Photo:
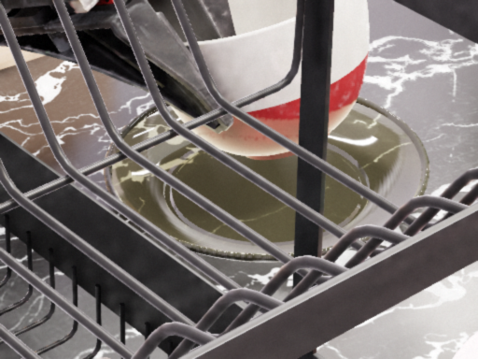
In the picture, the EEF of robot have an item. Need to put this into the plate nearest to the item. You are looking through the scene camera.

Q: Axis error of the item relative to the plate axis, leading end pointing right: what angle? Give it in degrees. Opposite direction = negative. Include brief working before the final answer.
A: Leading end at (286,138)
50 mm back along its center line: (259,43)
If it were straight, that would be at (287,47)
The difference has a component of 27.4 px left
At about 2.15 px/mm, that's 27.4 / 2.15 = 12.7 mm
Its upper end leans asin(12.7 / 50) = 15° that way, so its leading end points right
Final answer: +15

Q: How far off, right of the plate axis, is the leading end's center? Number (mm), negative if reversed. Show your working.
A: Leading end at (286,138), plate at (266,161)
Gap along the axis ≈ 10.5 mm
Pushed straight in, it lands at (286,157)
Its miss has a component of 19.7 px right
Scale that way ≈ 2.08 px/mm
Offset = 19.7 / 2.08 = 9.5 mm
Final answer: +9.5

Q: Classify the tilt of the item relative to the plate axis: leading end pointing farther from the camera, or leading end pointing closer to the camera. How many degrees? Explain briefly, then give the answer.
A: If it were straight, the item would be seen about 58° from end-on
It's seen about 68° from end-on
Its upper end leans 68 - 58 = 10° farther from the camera, so its leading end points closer to the camera
Final answer: closer, 10°

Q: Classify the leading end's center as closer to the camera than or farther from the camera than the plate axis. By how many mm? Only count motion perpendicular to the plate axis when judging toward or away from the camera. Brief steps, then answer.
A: Leading end at (286,138), plate at (266,161)
Gap along the axis ≈ 10.5 mm
Pushed straight in, it lands at (286,157)
Its miss has a component of 4.3 px farther from the camera
Scale that way ≈ 1.13 px/mm
Offset = 4.3 / 1.13 = 3.8 mm
Final answer: farther, 3.8 mm

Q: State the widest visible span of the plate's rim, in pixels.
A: 313 px

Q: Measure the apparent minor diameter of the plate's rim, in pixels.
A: 170 px

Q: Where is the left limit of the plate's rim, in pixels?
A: (109,161)

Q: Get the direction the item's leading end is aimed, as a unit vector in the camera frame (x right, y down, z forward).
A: [0.26, 0.89, 0.38]

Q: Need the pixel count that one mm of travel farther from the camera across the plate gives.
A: 1.1
